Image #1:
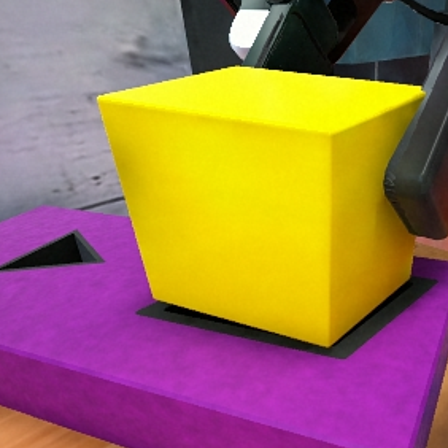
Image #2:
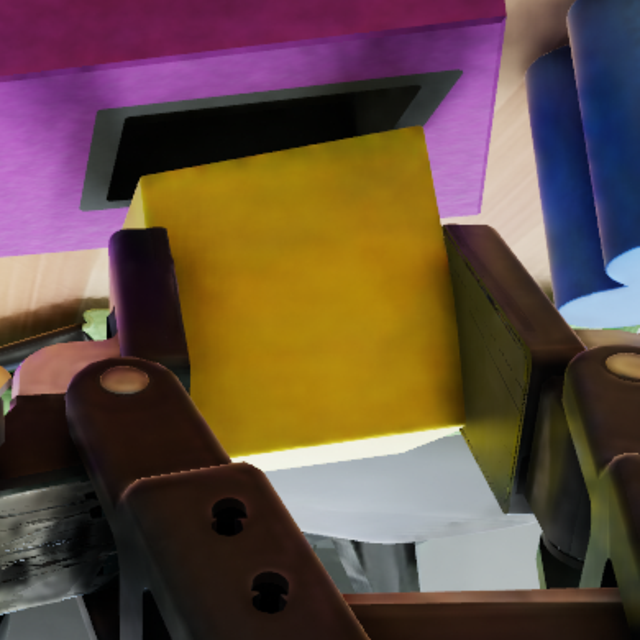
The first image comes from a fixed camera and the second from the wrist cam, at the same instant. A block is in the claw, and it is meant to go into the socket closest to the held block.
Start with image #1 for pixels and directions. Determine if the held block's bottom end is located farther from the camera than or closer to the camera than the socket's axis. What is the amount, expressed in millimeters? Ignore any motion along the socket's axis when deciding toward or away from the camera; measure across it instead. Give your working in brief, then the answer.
Image #1: leading end at (286, 288), socket at (292, 296)
Image #2: leading end at (256, 185), socket at (248, 149)
Let g be the gap along the axis, d the offset away from image #1's camera, and s the offset to the right in image #1
s ≈ -1.3 mm
In image #1 it looks 1.8 mm out along the axis: 0.86 g + 0.52 d = 1.8
In image #2 it looks 5.4 mm out along the axis: 0.91 g - 0.35 d - 0.23 s = 5.4
Solving: g = 4.2 mm, d = -3.6 mm
=> Closer, 3.6 mm
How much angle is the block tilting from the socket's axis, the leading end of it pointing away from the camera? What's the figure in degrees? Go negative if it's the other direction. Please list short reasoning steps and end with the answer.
If it were straight, the block would be seen about 60° from end-on
It's seen about 52° from end-on
Its tail end leans 60 - 52 = 8° closer to the camera, so its leading end points farther from the camera
=> 8
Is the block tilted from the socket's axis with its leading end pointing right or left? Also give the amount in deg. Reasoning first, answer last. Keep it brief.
Leading end at (286, 288)
30 mm back along its center line: (279, 153)
If it were straight, that would be at (274, 146)
The difference has a component of 4.8 px right
At about 5.6 px/mm, that's 4.8 / 5.6 = 0.9 mm
Its tail end leans asin(0.9 / 30) = 2° that way, so its leading end points left
=> Left, 2 degrees
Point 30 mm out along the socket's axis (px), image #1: (282, 164)
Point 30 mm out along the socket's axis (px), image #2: (258, 346)
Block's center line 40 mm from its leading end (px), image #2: (297, 455)
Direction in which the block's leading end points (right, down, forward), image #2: [-0.11, -0.96, 0.25]
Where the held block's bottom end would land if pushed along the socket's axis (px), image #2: (255, 159)
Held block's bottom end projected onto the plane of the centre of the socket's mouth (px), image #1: (287, 304)
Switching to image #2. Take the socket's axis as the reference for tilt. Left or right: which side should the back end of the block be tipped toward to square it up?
Left
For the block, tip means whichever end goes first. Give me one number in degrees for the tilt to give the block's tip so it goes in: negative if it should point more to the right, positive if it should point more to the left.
-5°
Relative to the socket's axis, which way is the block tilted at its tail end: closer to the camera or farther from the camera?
Farther
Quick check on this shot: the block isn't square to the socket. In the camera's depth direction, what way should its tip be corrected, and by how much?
Away from the camera, 5°
